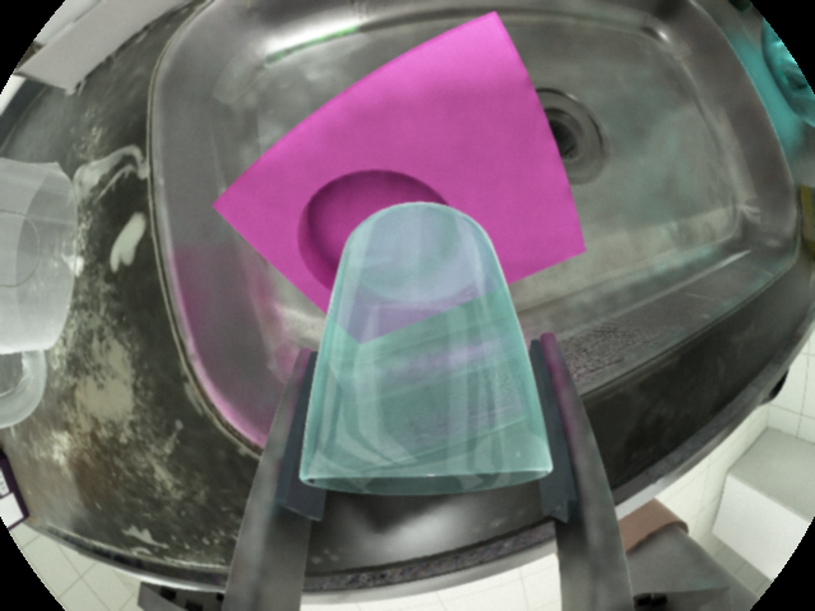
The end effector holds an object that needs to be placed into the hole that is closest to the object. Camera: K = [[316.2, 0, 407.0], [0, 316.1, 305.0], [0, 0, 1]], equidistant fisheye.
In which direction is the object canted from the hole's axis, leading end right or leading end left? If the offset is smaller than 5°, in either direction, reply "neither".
neither
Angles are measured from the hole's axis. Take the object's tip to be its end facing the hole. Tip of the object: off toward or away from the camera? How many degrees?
Toward, 7.3°
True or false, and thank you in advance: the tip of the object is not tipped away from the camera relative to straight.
True
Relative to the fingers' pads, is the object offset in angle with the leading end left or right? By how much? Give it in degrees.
1.3° left
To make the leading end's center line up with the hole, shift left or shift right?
Left
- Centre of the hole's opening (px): [377, 247]
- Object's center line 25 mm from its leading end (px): [420, 321]
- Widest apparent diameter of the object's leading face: 146 px
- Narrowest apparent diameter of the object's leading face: 105 px
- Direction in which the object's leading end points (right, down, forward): [-0.01, -0.79, 0.61]
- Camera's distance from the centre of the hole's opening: 11.2 cm
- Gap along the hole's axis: 6.2 mm
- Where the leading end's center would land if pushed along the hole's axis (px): [417, 250]
